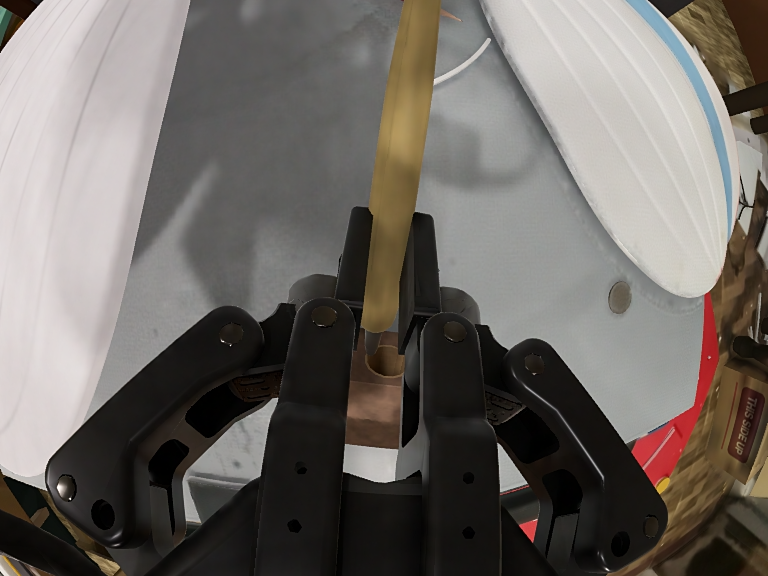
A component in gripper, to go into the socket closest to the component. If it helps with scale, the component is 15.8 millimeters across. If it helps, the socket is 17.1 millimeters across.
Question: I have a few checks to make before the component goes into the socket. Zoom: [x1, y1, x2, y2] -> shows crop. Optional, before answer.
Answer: [270, 190, 480, 400]
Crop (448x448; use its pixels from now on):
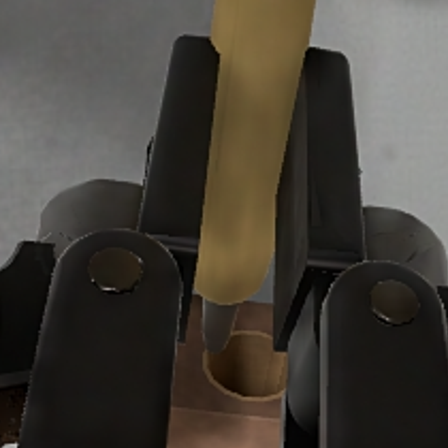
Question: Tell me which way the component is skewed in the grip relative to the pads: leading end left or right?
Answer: Right
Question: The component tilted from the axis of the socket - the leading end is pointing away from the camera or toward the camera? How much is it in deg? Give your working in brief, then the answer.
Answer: If it were straight, the component would be seen about 46° from end-on
It's seen about 41° from end-on
Its rear end leans 46 - 41 = 5° toward the camera, so its leading end points away from the camera
So: Away, 5°
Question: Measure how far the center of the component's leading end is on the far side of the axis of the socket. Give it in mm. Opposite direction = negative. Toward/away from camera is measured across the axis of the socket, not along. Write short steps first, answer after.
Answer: Leading end at (214, 347), socket at (251, 364)
Gap along the axis ≈ 1.2 mm
Pushed straight in, it lands at (214, 351)
Its miss has a component of 6.6 px away from the camera
Scale that way ≈ 3.64 px/mm
Offset = 6.6 / 3.64 = 1.8 mm
So: +1.8
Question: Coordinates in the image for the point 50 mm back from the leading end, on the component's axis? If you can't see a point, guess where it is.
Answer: (246, 126)
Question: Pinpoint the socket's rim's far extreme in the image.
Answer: (255, 334)
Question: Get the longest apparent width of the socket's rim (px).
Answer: 90 px
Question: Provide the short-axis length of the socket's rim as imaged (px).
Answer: 63 px
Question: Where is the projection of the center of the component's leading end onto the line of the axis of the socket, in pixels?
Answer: (252, 360)
